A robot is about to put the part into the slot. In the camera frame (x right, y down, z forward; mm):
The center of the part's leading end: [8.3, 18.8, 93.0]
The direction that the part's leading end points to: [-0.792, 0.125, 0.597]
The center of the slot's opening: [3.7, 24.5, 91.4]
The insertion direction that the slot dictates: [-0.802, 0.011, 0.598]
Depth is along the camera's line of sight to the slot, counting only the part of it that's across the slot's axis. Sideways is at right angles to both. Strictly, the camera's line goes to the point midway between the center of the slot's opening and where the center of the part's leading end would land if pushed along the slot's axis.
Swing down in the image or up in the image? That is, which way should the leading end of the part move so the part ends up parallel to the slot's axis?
Up
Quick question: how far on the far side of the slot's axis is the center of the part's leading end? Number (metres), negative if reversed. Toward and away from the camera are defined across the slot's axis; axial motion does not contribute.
0.0025
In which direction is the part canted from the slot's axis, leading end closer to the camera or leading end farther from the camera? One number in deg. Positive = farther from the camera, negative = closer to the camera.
2
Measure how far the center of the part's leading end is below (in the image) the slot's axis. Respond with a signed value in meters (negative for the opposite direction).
-0.0065
